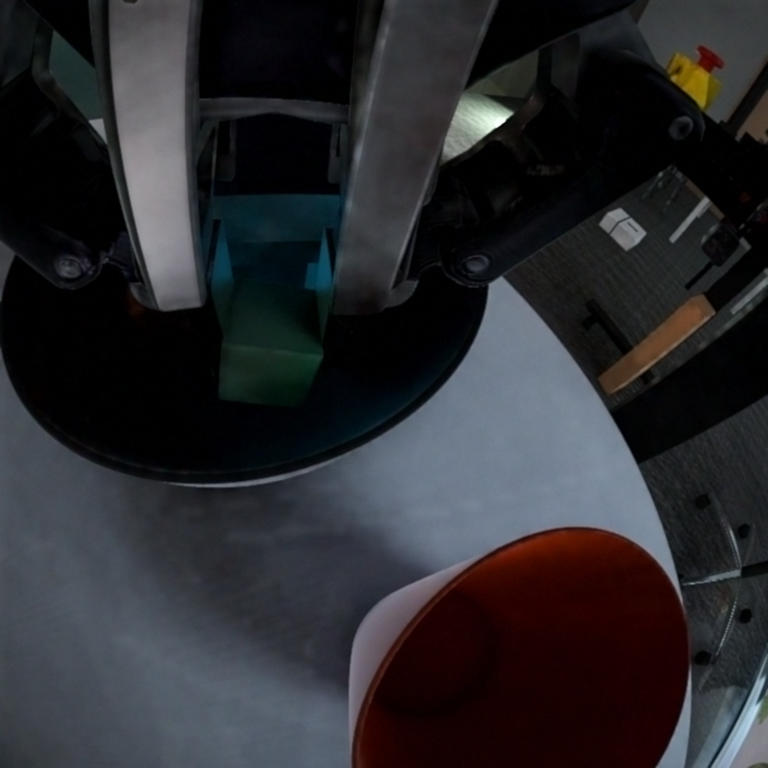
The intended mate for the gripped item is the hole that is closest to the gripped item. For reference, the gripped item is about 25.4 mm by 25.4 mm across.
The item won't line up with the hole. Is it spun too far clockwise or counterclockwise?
It's spun 8° too far clockwise.

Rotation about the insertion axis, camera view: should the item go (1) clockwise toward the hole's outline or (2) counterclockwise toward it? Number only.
2

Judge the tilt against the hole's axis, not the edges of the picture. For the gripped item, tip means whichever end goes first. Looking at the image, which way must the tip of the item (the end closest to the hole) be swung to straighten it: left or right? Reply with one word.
left

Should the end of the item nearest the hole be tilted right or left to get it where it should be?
left

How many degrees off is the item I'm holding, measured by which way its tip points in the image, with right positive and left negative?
7°

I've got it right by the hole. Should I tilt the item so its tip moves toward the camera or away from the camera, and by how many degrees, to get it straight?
Tip toward the camera, 7°

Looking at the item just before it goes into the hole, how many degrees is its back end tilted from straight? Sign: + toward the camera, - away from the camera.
+7°

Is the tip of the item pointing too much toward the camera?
No

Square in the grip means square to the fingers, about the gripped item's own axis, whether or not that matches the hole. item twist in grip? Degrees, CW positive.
+10°

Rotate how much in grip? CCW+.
+10°

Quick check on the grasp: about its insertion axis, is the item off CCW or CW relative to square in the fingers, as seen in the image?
CW

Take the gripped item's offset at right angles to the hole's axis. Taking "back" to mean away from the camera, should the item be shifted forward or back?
forward

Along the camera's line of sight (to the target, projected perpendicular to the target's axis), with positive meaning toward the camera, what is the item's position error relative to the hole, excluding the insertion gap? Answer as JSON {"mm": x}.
{"mm": -1.7}
